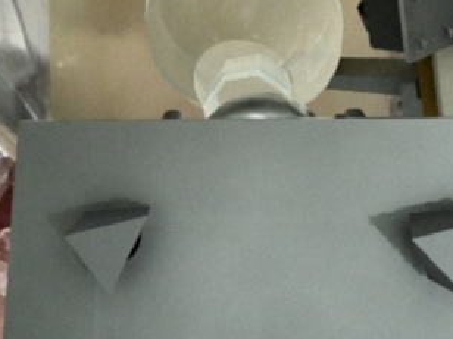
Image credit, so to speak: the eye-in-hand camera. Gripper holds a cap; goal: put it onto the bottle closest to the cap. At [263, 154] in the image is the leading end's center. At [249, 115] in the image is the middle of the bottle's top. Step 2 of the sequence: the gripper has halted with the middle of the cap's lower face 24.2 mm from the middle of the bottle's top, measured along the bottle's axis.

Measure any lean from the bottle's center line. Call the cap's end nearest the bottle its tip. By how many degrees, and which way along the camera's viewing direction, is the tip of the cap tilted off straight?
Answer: 9° toward the camera
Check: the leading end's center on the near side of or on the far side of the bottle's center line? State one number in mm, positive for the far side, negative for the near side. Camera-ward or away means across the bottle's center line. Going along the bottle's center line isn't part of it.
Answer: -0.5
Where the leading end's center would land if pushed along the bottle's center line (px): [265, 115]
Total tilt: 9°
